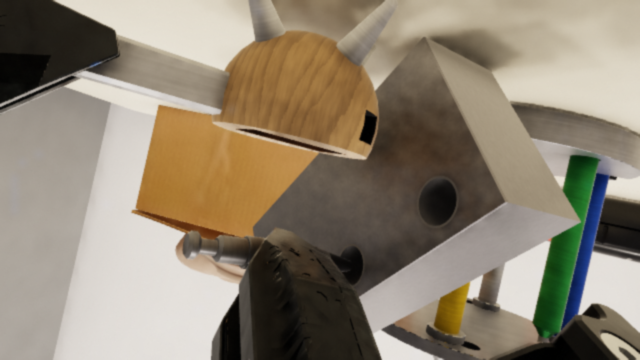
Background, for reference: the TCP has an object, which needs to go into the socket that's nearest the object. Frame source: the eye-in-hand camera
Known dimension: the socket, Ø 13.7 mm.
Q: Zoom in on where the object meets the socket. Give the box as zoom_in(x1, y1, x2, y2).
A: zoom_in(290, 240, 390, 340)
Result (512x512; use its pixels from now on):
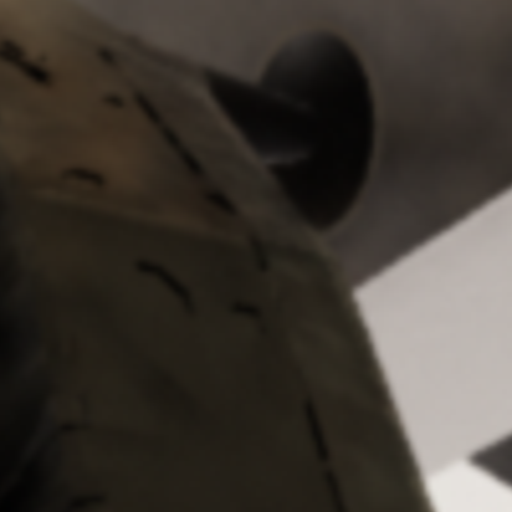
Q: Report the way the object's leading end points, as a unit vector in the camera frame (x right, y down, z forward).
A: [0.84, 0.21, 0.50]
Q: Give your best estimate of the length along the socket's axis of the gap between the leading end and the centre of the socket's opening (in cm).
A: 0.02 cm
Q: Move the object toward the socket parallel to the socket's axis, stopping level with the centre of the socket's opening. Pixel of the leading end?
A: (304, 132)
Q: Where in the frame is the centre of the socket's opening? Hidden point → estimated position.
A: (309, 131)
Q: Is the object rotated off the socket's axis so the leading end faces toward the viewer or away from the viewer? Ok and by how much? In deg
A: Toward, 2.0 degrees
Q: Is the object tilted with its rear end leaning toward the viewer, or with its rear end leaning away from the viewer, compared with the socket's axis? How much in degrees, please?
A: Away, 2.0 degrees
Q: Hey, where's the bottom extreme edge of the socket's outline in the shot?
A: (300, 235)
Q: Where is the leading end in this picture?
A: (302, 132)
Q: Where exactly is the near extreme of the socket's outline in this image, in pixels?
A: (374, 138)
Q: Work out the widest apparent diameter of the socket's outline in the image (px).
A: 206 px
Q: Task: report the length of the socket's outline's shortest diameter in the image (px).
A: 125 px
